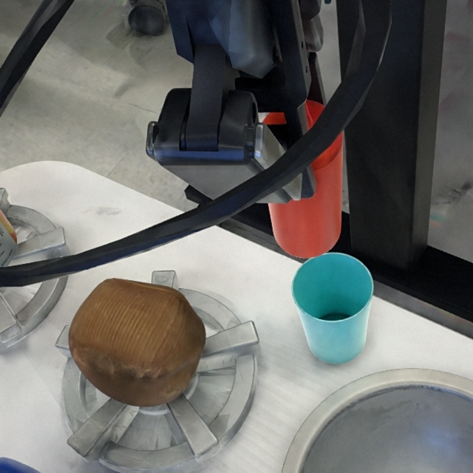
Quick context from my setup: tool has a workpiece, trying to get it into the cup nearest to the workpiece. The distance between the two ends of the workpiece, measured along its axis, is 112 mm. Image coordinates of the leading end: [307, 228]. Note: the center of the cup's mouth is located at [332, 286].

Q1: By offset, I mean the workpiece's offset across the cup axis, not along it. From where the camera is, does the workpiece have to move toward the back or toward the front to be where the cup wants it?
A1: back
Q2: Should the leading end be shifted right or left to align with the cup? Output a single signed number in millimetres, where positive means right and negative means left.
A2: +10.5
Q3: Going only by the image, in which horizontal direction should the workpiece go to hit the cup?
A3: Rightward
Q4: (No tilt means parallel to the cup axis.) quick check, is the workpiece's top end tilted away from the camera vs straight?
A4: no
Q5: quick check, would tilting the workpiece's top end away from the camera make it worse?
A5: no
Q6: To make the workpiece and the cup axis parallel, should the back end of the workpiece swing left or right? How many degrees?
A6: Left, 1 degree
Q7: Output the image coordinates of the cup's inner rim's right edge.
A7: [371, 282]
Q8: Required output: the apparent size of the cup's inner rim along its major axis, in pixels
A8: 79 px
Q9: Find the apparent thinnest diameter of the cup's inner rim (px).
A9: 67 px
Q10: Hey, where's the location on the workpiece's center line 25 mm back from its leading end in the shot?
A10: [305, 205]
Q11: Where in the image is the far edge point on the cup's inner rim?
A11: [328, 253]
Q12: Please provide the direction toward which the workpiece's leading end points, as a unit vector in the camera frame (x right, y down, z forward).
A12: [0.12, 0.44, 0.89]
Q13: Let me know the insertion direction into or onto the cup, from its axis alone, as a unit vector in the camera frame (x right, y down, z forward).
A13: [0.15, 0.57, 0.81]
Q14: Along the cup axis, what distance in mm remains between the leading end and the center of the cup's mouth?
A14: 75.3 mm
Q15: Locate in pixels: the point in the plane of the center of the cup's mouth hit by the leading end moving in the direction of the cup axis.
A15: [315, 302]
